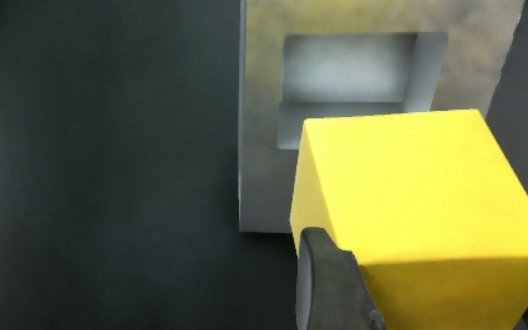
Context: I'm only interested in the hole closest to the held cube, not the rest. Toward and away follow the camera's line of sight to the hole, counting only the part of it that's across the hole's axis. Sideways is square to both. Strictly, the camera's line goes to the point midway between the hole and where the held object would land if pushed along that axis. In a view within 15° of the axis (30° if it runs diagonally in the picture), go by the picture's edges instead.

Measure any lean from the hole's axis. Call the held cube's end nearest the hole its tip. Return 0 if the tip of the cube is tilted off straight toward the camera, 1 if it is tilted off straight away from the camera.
0

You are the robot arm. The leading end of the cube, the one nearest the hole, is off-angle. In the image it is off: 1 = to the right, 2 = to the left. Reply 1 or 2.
2

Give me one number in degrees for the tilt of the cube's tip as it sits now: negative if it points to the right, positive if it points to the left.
+4°
